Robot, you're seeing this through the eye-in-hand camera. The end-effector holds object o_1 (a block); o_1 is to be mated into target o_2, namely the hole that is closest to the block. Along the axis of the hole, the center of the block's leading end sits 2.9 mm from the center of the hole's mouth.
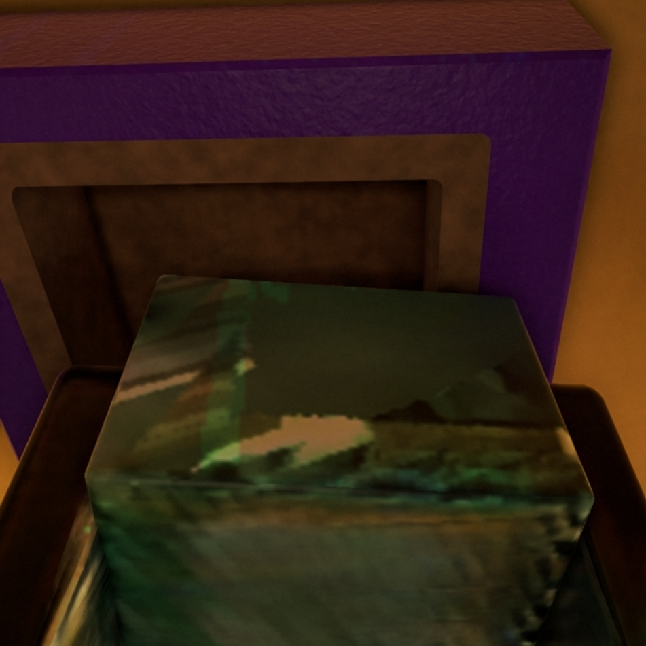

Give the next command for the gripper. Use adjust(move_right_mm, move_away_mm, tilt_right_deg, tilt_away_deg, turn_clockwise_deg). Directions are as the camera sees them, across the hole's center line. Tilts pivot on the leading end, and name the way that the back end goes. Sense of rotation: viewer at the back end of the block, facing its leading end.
adjust(-10.1, -5.8, -1, 1, -6)
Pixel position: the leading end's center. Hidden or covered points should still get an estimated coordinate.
(328, 418)
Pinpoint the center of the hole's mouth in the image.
(249, 358)
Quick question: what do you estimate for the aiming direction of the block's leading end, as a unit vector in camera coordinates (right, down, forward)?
[-0.01, -0.57, 0.82]
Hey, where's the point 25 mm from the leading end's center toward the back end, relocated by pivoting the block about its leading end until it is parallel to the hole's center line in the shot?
(319, 612)
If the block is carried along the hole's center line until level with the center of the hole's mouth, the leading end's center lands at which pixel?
(329, 401)
